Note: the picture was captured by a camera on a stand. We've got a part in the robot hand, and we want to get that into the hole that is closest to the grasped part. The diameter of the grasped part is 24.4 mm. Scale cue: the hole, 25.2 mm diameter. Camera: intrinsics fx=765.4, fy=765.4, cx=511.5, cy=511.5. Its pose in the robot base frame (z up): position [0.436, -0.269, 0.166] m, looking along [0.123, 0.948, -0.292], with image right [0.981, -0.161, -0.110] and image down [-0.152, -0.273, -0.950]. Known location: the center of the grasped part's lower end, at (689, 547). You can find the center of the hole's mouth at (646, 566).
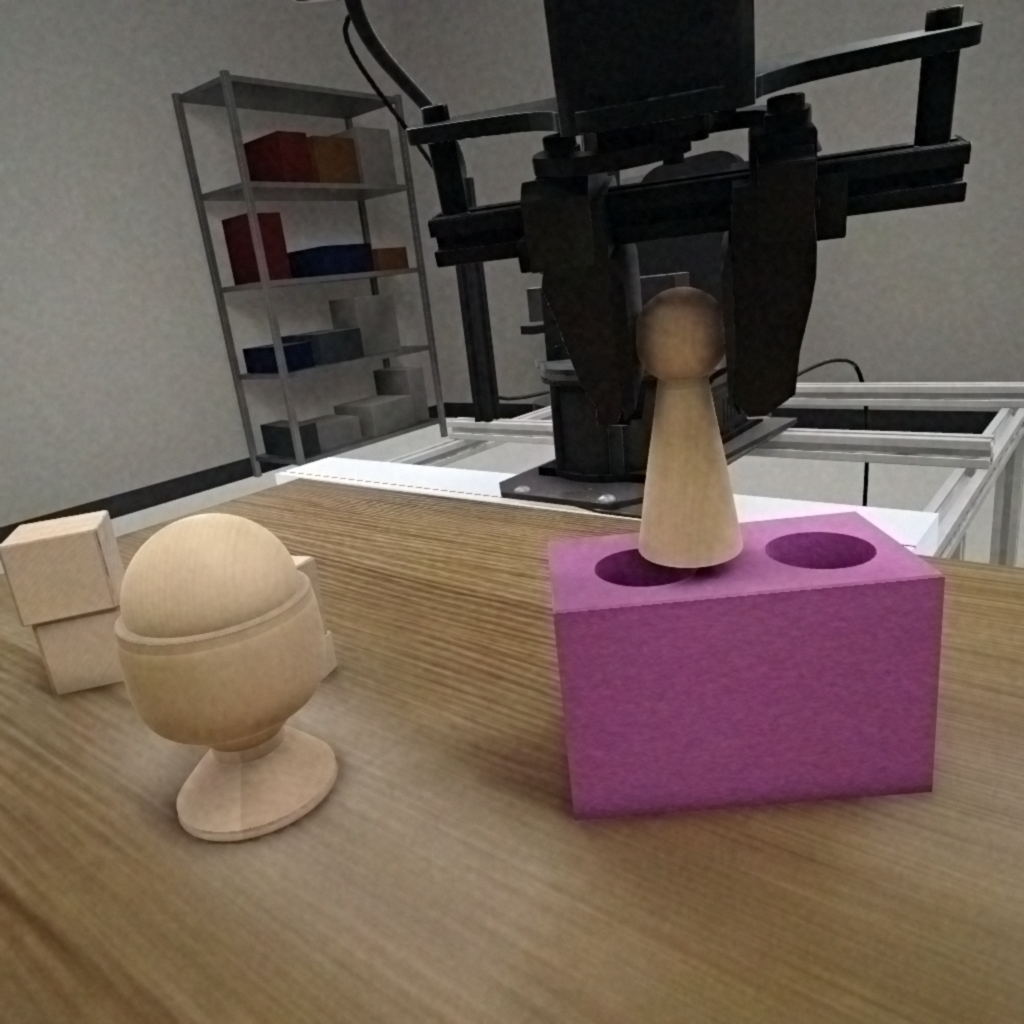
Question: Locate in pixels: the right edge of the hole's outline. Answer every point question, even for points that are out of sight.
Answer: (698, 564)
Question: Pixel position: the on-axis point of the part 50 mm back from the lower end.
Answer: (681, 336)
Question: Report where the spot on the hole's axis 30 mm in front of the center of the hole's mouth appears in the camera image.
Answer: (638, 446)
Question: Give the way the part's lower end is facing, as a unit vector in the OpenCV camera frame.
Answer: [0.12, 0.93, 0.34]
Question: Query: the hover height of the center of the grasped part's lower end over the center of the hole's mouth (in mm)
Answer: 4.7 mm
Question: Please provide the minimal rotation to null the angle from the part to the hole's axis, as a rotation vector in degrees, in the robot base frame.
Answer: [-3, 1, 0]
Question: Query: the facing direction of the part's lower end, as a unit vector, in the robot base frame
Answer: [0.01, 0.04, -1.00]
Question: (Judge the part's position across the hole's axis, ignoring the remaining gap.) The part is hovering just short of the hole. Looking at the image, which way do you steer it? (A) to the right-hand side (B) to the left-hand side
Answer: B
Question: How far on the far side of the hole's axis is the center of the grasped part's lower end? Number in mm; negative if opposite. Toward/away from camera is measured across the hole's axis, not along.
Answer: -0.5
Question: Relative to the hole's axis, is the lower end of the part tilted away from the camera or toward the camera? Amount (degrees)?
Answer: Away, 3 degrees
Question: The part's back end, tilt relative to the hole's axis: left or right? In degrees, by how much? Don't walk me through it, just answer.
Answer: 0 degrees
